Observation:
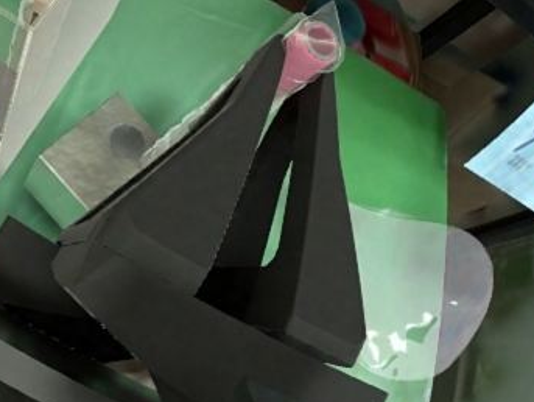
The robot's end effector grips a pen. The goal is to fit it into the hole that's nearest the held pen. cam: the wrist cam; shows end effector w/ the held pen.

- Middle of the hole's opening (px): (127, 141)
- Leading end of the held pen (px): (156, 163)
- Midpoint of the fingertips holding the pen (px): (295, 54)
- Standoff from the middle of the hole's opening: 0.0016 m
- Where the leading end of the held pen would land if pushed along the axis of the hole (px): (155, 164)
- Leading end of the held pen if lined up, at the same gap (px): (128, 140)
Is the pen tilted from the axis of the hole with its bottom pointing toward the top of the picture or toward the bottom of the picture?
Up
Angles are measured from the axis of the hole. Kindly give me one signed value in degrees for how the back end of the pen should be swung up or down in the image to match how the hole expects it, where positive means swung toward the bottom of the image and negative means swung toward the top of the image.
-4°
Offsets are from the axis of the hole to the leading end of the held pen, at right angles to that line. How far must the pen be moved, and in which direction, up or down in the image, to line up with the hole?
10.3 mm up
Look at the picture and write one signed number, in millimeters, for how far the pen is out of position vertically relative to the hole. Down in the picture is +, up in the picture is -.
+10.3 mm
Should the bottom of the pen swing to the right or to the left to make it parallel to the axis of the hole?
Left
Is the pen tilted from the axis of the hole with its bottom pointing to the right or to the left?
Right
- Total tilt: 5°
